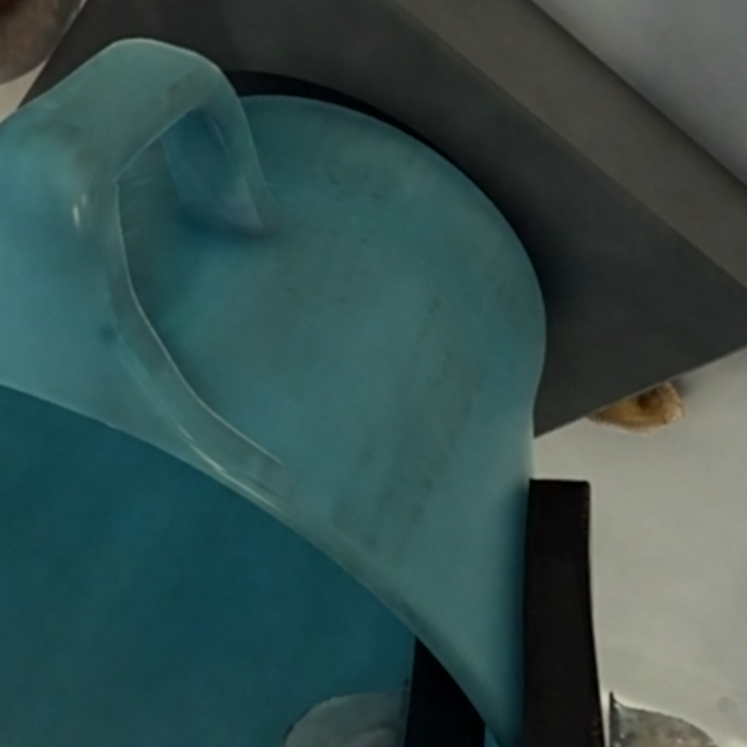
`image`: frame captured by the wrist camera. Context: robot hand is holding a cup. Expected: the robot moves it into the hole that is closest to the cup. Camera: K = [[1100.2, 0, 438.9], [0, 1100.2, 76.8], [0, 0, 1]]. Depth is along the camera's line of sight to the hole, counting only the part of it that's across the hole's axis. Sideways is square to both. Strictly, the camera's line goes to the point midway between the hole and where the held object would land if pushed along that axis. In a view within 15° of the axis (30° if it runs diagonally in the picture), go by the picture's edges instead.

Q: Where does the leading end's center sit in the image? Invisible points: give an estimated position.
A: (336, 269)
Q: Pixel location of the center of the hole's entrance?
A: (314, 250)
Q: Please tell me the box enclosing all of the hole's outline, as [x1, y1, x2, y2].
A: [112, 71, 534, 395]
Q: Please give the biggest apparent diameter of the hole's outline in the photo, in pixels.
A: 458 px
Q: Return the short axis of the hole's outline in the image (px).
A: 270 px
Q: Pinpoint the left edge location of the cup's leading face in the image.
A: (151, 163)
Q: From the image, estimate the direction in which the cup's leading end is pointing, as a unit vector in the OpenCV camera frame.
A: [0.32, -0.54, 0.78]
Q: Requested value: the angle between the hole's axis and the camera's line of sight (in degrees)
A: 55°
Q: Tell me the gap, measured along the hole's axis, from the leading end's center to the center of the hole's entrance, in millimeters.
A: 4.3 mm
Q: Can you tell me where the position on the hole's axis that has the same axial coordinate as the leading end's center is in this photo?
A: (303, 270)
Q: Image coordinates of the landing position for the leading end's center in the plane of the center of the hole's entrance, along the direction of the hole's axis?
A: (347, 249)
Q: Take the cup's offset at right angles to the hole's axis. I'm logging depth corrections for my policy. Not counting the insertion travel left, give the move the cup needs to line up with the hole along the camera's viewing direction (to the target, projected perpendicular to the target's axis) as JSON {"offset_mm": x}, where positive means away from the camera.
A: {"offset_mm": 4.3}
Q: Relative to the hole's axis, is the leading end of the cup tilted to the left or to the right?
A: Right
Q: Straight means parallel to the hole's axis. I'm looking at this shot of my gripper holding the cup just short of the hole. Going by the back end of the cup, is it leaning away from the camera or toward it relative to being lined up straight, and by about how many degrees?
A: Toward the camera, 5°
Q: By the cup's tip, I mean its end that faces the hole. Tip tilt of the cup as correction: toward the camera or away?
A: As correction, the tip should be tilted 5° toward the camera.
